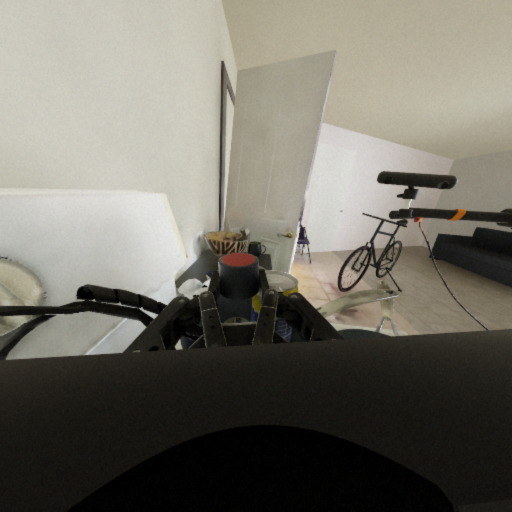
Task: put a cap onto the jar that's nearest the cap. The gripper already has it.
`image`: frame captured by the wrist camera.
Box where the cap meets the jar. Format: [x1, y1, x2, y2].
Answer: [180, 210, 310, 340]
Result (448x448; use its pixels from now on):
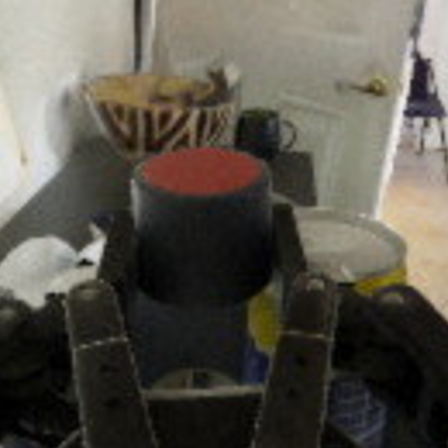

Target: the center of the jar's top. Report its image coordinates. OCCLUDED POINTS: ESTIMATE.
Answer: [197, 399]

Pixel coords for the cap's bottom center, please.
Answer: [204, 268]

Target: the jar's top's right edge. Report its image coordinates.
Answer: [246, 401]

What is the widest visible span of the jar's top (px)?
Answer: 99 px

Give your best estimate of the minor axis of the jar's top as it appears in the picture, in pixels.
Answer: 68 px

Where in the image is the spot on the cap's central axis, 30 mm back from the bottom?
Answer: [202, 181]

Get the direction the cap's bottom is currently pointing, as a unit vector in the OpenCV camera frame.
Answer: [-0.02, 0.93, 0.37]

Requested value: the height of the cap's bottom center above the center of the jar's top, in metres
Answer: 0.0485 m

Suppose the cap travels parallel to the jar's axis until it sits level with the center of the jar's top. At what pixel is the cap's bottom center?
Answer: [197, 396]

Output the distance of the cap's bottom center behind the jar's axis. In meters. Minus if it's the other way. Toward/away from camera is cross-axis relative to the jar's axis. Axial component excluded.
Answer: +0.0018

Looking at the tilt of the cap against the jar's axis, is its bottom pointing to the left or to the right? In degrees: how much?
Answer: Right, 4 deg

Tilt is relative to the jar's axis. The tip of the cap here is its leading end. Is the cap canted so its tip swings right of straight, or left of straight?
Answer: Right
